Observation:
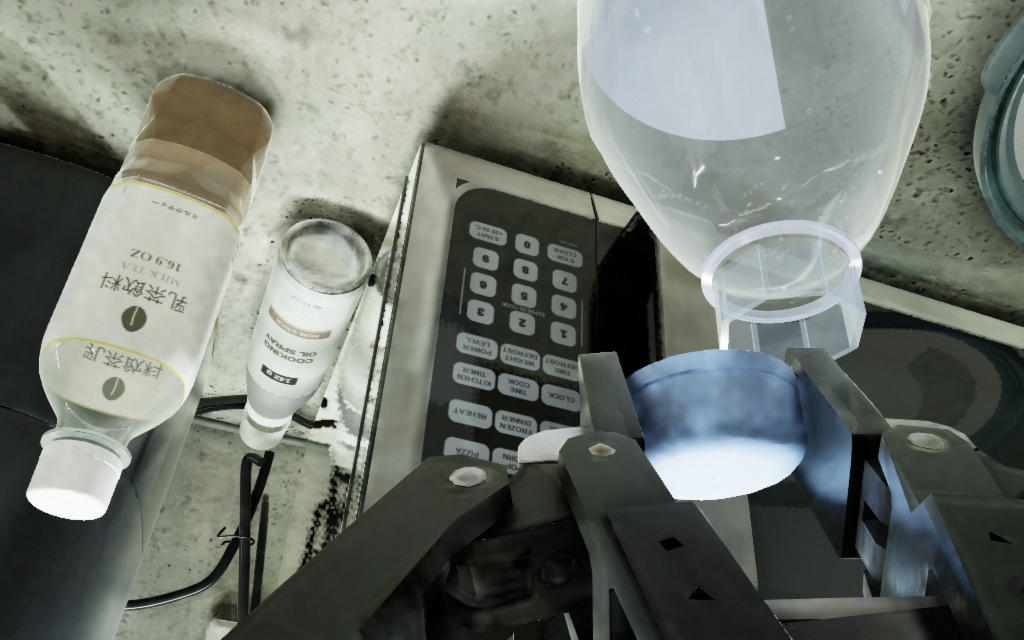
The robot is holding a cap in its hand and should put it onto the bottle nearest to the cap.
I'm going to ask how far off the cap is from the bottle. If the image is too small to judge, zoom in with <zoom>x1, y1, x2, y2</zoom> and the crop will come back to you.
<zoom>494, 110, 1024, 640</zoom>
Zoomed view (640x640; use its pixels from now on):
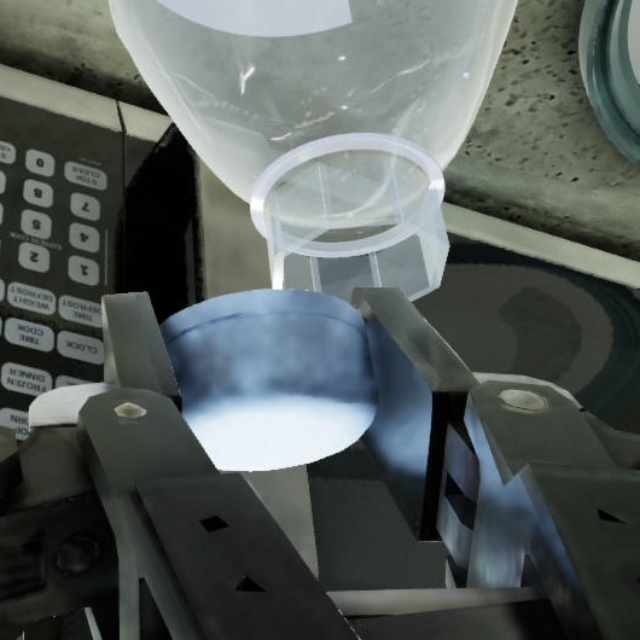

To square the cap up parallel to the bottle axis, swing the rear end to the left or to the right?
left

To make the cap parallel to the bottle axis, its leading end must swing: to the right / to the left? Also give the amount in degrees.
right, 3.0°

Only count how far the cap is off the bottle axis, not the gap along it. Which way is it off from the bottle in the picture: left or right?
Left

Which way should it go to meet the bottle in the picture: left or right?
Right

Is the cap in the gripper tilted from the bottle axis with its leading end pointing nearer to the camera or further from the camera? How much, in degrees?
nearer, 5.6°

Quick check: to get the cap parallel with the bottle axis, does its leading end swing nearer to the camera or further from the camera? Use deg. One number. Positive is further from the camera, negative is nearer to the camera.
5.6

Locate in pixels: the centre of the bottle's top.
(358, 272)

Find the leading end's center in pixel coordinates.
(252, 340)

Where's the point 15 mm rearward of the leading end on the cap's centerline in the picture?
(266, 433)

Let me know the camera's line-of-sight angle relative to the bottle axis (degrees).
54.9°

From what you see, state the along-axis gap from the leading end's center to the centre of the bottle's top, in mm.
10.8 mm

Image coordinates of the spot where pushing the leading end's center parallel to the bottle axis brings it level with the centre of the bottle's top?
(248, 281)

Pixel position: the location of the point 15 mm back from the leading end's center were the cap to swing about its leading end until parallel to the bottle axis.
(260, 429)

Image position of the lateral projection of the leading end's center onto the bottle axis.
(367, 331)
